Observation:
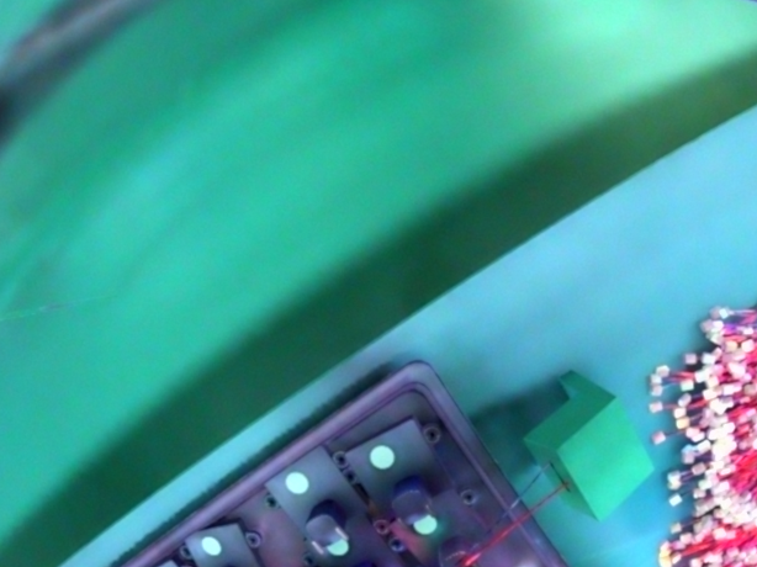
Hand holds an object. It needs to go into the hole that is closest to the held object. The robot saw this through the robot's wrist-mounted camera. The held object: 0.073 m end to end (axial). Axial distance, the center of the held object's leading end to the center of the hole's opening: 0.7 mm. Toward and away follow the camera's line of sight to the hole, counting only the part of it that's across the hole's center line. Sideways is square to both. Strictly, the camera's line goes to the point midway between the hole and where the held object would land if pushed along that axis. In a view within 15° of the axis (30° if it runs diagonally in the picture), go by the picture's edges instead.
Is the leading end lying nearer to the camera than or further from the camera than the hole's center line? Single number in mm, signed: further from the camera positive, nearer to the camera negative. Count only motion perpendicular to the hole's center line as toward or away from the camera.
-8.3

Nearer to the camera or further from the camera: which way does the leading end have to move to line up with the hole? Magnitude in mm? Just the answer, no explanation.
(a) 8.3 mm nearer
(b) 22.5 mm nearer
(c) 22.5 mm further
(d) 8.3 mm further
d

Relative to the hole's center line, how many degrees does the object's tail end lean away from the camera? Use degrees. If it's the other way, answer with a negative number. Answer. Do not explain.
0

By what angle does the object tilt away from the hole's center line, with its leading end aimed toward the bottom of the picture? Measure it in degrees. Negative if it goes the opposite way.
-3

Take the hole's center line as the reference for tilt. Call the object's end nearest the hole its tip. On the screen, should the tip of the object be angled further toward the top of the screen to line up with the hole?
No
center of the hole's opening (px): (560, 477)
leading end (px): (560, 471)
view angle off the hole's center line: 74°
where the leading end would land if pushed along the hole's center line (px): (561, 469)
